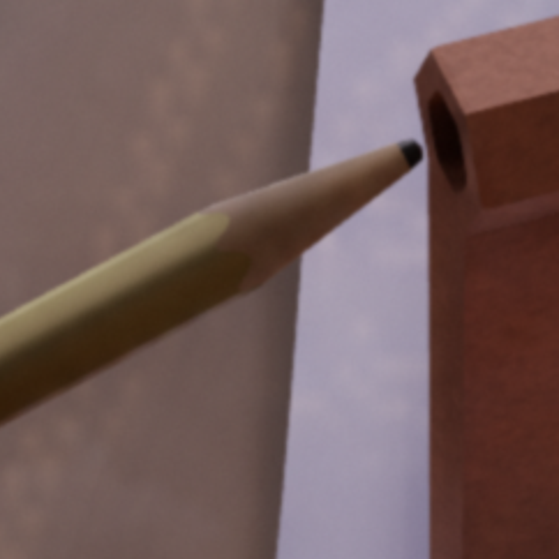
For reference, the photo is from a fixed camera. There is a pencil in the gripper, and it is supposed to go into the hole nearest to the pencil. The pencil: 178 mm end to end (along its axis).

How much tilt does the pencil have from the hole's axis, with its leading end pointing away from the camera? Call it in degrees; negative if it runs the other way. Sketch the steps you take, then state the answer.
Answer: If it were straight, the pencil would be seen about 76° from end-on
It's seen about 87° from end-on
Its tail end leans 87 - 76 = 11° further from the camera, so its leading end points nearer to the camera
Answer: -11
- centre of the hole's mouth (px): [447, 143]
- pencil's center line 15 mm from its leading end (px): [248, 240]
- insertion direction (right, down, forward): [0.96, -0.23, 0.19]
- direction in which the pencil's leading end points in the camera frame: [0.88, -0.47, 0.01]
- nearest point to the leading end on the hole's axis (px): [424, 149]
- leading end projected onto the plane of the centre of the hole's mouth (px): [444, 140]
